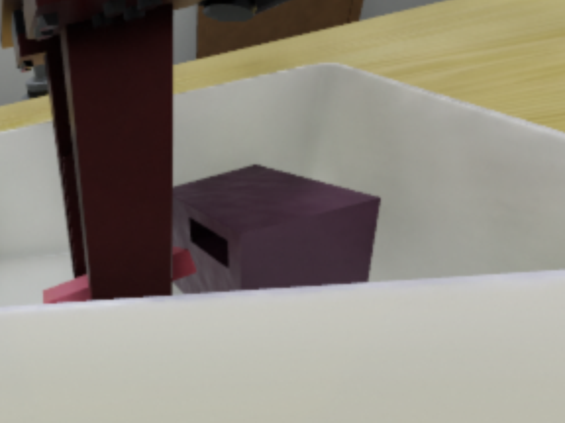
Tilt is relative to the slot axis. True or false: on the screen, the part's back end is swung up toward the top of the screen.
False
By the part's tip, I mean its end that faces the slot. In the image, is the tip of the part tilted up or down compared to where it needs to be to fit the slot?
up
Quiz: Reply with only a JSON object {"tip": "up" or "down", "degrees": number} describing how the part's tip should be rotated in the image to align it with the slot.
{"tip": "down", "degrees": 6.2}
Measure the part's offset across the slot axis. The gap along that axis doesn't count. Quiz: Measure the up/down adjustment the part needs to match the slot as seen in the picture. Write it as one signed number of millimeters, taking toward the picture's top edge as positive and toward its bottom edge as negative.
+2.7 mm
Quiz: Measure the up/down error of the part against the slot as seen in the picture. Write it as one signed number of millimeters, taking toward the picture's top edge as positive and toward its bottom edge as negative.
-2.7 mm
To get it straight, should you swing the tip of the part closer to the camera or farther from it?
farther
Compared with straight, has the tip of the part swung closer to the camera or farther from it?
closer
